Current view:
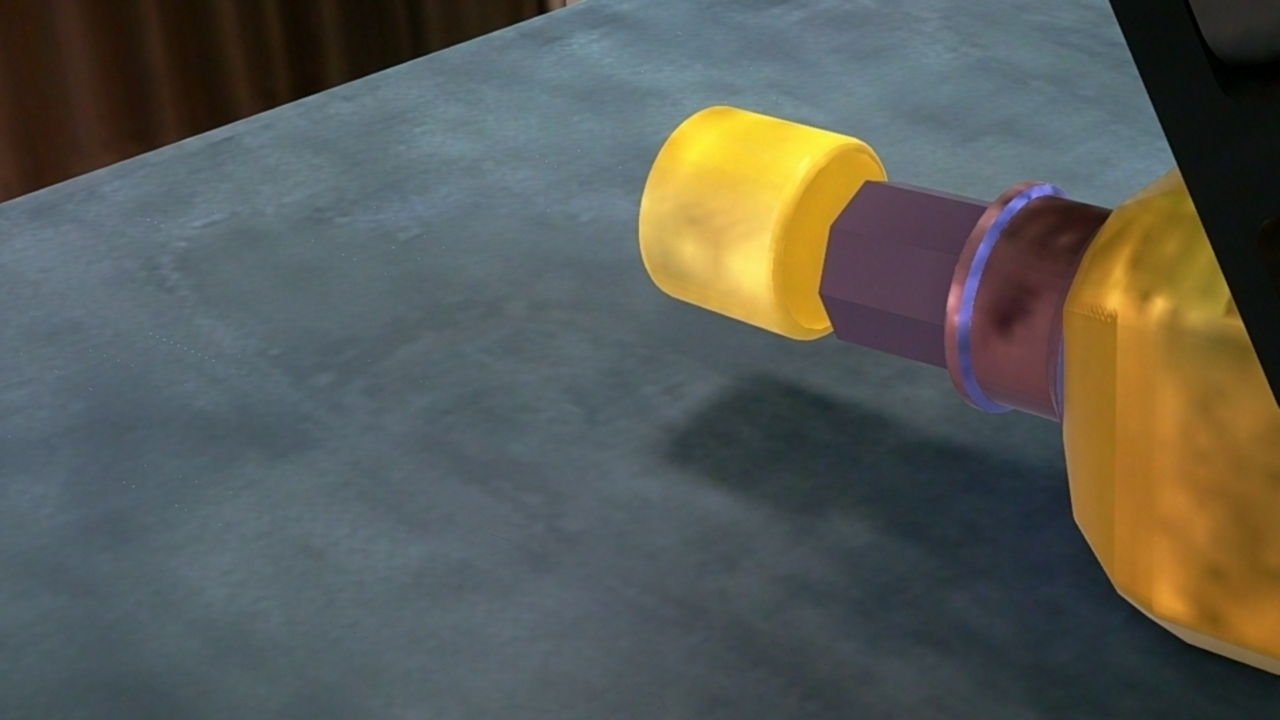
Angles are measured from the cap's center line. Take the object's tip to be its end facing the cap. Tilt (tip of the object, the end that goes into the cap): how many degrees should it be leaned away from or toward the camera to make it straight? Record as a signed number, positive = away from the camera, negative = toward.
-2°
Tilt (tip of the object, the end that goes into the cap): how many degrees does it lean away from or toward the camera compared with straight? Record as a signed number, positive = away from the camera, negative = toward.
2°
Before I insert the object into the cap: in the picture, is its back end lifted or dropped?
Lifted
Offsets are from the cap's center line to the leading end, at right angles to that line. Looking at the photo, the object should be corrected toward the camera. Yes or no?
Yes
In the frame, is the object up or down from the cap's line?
It's down from the line in the frame.
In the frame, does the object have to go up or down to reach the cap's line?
It has to go up in the frame.
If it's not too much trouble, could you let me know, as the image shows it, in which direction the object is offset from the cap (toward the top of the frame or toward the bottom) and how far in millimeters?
Toward the bottom of the frame, 1 mm
